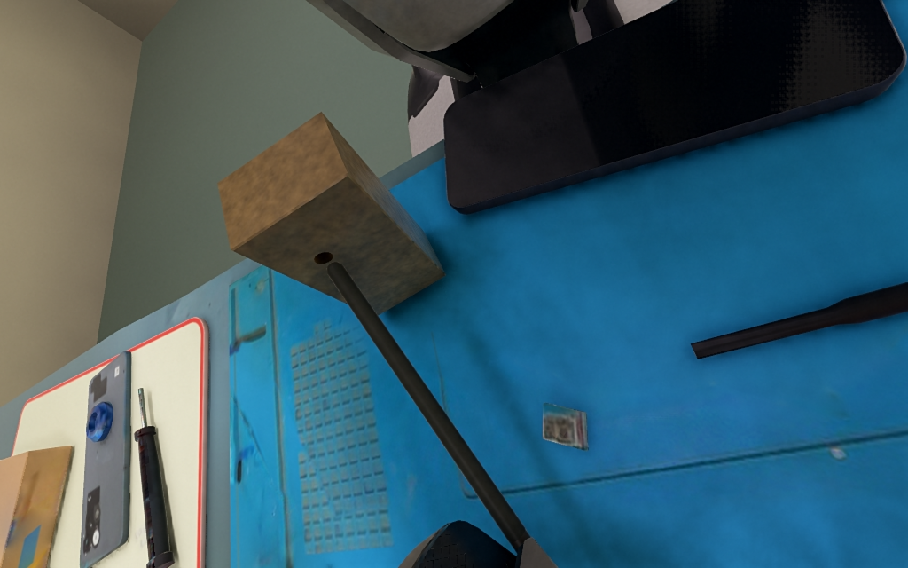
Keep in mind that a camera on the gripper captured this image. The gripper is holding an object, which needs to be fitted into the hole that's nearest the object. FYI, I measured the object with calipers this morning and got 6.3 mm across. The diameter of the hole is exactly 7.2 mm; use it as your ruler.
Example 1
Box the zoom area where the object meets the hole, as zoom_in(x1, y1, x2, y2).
zoom_in(240, 210, 400, 370)
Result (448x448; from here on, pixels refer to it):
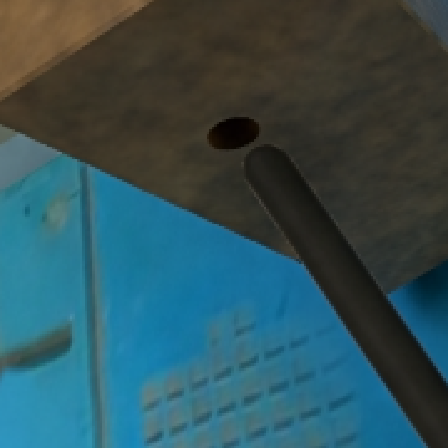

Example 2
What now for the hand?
Swing the object's back end 14° to the left and 9° nearer to the camera, pivoting on its leading end. Shift the object 2 mm to the left and 7 mm further from the camera. Then push it straight in.

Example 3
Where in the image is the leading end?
(255, 149)

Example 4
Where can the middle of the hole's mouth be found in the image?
(233, 134)

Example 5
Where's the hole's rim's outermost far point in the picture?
(238, 148)

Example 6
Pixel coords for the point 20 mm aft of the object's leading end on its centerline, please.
(338, 270)

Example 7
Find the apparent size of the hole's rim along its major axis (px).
54

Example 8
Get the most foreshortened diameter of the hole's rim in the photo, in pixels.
31

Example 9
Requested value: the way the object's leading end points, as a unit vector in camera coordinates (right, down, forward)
[-0.60, -0.78, 0.21]

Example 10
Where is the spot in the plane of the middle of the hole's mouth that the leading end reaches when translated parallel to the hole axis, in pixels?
(238, 99)
